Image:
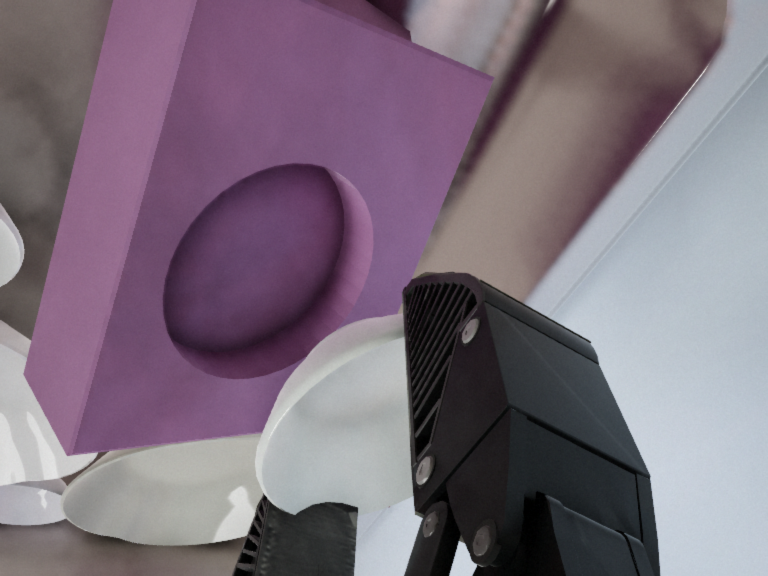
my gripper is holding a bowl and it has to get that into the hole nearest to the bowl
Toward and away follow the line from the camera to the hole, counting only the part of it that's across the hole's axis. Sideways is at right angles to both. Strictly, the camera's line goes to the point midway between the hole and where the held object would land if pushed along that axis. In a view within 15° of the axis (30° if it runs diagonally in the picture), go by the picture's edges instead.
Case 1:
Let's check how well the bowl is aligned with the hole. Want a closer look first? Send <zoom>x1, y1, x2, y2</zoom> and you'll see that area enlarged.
<zoom>60, 80, 530, 550</zoom>
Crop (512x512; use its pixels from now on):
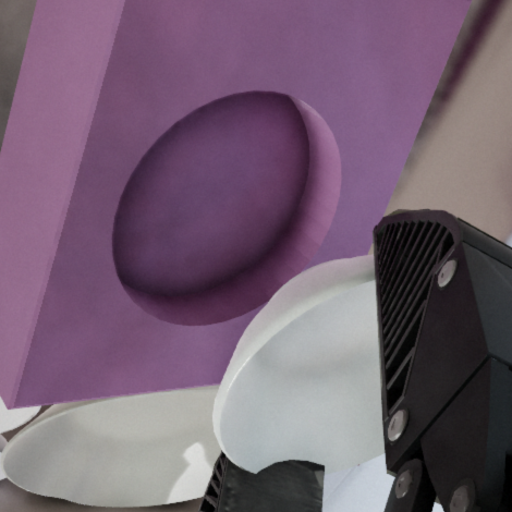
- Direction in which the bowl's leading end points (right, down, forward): [-0.40, -0.62, 0.67]
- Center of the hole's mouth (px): (237, 215)
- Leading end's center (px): (325, 311)
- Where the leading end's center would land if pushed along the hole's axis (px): (283, 274)
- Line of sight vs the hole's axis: 43°
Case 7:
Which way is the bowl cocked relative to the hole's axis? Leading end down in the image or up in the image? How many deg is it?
15° up
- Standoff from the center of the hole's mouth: 18.9 mm
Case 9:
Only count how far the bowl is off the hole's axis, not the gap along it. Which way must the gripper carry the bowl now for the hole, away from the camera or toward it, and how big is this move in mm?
Toward the camera, 26.9 mm.
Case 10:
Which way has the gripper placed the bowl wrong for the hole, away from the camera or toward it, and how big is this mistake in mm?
Away from the camera, 26.9 mm.
